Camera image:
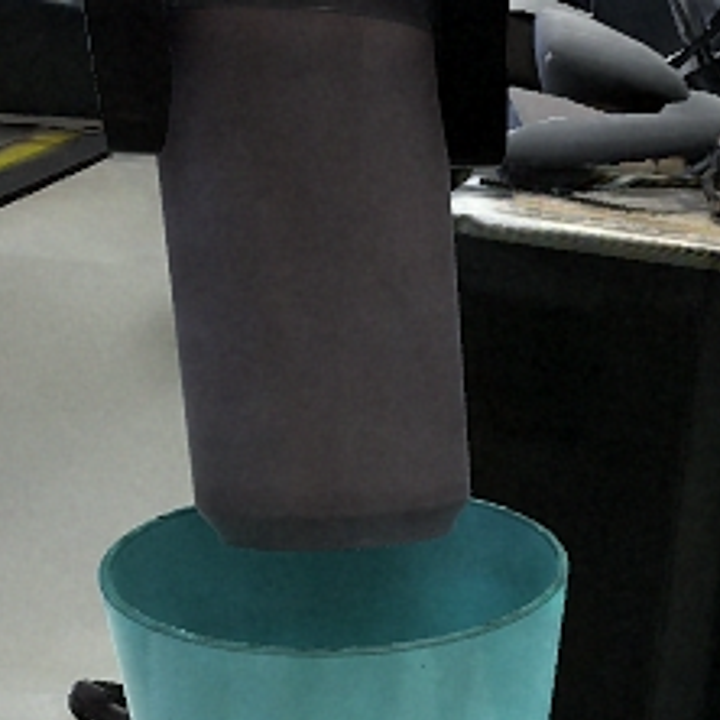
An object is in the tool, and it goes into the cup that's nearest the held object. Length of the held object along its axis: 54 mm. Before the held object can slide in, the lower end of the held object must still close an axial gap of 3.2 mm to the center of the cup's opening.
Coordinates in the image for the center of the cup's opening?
(345, 559)
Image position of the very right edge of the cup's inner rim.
(556, 555)
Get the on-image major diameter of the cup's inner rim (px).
446
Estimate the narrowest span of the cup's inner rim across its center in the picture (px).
166
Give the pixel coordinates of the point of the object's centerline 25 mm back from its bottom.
(319, 296)
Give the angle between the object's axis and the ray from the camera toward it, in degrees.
82
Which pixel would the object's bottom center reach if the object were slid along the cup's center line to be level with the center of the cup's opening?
(341, 561)
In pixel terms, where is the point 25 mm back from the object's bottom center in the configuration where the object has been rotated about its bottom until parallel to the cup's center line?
(329, 303)
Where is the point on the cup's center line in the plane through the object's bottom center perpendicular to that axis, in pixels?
(343, 532)
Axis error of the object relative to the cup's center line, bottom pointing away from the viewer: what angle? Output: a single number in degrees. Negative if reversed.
-14
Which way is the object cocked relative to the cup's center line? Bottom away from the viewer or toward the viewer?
Toward
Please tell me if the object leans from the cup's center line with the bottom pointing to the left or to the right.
Right
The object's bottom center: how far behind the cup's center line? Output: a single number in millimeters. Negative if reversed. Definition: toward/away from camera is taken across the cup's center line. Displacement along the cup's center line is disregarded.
0
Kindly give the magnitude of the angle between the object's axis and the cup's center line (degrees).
15
